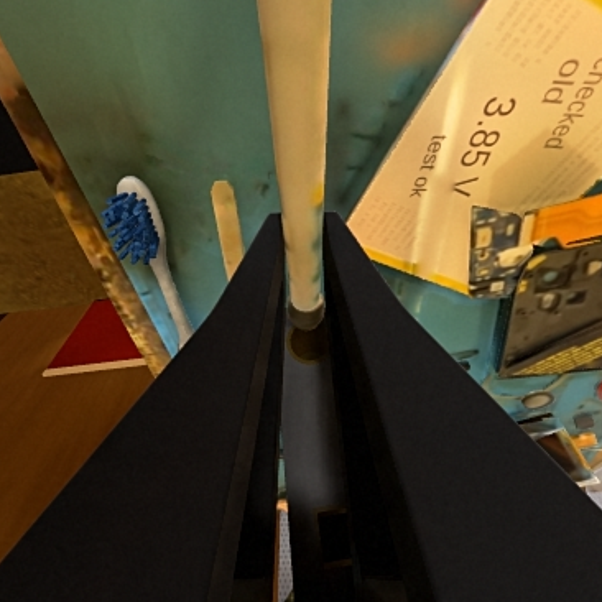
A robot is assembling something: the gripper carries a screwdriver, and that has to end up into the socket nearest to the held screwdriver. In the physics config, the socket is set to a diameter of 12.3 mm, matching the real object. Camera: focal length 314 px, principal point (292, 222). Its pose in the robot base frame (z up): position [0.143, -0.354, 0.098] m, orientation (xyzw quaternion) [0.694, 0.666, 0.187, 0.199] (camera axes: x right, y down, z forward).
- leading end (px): (306, 317)
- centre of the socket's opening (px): (309, 340)
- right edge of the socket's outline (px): (329, 339)
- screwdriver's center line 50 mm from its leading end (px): (301, 214)
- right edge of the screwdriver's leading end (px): (321, 316)
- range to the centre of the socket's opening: 10.6 cm
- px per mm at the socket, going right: 3.2
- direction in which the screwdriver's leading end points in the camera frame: [0.05, 0.64, 0.76]
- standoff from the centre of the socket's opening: 3.7 mm
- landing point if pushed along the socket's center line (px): (306, 322)
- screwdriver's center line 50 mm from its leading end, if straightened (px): (297, 199)
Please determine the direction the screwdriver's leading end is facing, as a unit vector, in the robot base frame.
[0.95, 0.01, -0.31]
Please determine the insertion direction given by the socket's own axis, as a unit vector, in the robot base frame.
[0.97, 0.02, -0.23]
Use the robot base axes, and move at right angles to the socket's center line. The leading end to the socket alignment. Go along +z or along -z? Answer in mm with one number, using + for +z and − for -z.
+6.0
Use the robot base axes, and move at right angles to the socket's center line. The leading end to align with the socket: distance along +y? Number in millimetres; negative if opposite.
+0.8
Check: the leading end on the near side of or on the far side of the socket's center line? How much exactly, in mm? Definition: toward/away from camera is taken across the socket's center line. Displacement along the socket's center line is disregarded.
far side, 6.2 mm
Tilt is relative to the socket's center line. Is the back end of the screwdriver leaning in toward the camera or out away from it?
toward
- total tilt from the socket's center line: 5.0°
